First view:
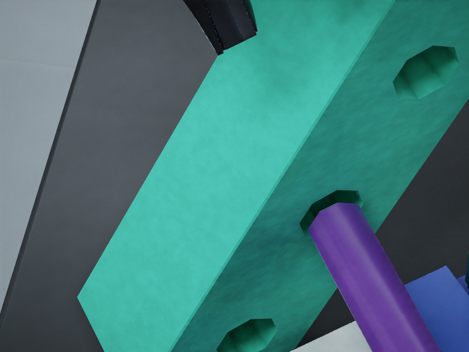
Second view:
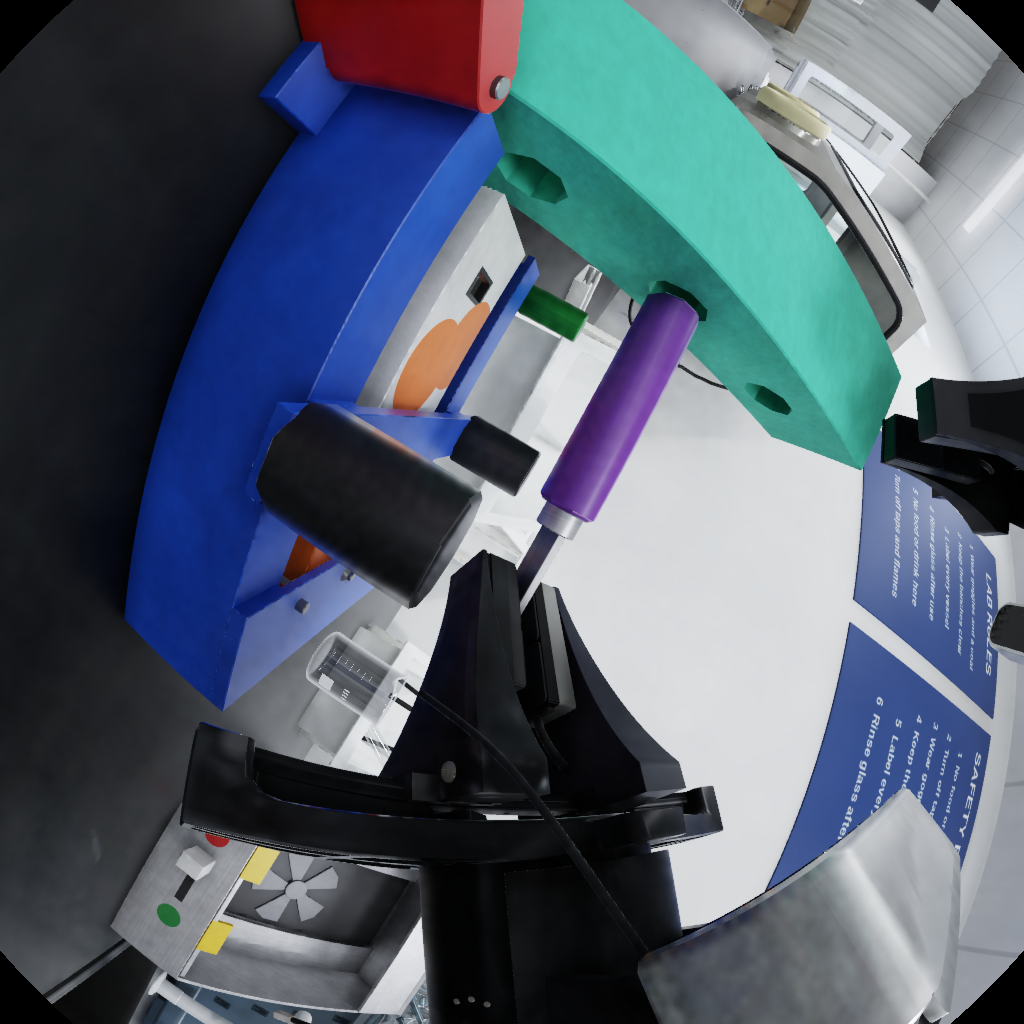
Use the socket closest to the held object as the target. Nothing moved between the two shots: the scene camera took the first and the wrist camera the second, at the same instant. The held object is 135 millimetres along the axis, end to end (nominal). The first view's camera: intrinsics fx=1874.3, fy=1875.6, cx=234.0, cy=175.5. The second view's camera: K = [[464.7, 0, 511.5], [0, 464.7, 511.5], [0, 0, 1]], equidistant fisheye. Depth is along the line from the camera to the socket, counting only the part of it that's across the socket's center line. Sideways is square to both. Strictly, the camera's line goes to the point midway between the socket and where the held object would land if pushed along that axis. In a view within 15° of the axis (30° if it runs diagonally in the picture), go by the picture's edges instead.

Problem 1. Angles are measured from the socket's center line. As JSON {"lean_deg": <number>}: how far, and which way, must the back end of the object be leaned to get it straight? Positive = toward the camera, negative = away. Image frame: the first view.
{"lean_deg": -3}
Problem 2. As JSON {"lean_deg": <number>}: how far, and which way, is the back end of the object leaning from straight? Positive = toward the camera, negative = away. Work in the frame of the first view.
{"lean_deg": 3}
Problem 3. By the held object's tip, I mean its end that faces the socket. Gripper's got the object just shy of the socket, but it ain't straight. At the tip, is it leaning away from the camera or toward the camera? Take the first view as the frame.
Away
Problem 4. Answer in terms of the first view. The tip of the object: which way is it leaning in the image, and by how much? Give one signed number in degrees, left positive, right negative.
-3°
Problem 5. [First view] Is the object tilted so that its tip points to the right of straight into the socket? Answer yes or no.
yes
